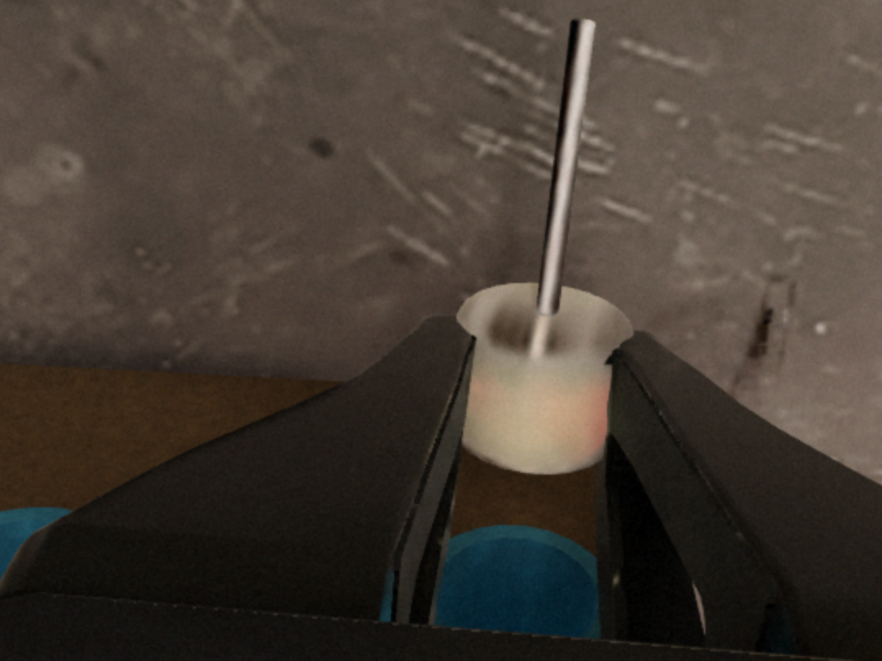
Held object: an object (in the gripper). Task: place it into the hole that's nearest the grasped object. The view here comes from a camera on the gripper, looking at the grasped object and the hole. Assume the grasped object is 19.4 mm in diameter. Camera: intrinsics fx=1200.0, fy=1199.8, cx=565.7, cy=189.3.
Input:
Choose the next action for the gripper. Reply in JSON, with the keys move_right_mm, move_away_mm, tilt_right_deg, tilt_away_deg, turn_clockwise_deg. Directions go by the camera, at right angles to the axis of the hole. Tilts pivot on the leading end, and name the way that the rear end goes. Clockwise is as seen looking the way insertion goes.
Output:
{"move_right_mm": 0.5, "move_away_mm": 1.7, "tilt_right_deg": 0, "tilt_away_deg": -7, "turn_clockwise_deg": 0}
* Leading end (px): [532, 434]
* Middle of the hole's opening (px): [516, 594]
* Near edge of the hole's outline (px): [509, 657]
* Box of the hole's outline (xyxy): [434, 537, 598, 658]
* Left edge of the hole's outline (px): [434, 584]
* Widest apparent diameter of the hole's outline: 165 px
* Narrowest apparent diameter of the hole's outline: 120 px
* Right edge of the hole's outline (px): [598, 604]
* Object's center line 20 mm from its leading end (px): [552, 269]
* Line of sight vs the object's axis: 61.1°
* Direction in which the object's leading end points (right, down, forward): [-0.12, 0.95, 0.30]
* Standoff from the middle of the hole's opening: 25.0 mm
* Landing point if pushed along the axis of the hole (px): [511, 603]
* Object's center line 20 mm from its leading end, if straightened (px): [550, 279]
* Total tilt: 7.2°
